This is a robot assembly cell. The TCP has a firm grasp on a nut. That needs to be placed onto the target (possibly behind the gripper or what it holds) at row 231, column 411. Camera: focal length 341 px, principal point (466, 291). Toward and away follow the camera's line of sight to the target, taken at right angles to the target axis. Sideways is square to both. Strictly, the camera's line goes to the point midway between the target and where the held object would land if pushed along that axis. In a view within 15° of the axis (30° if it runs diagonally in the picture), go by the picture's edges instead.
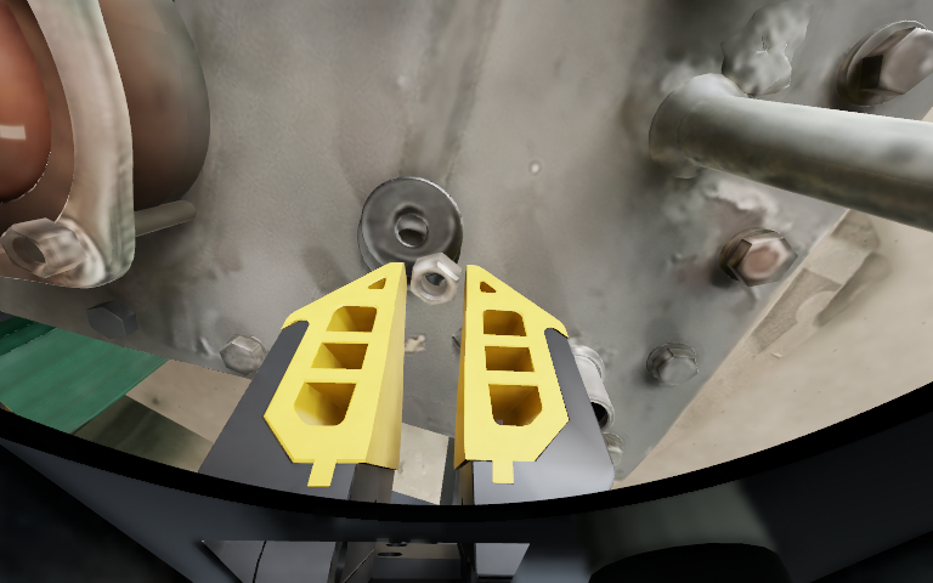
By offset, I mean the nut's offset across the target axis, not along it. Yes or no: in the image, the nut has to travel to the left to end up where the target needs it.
Yes
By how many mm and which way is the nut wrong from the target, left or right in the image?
16 mm right
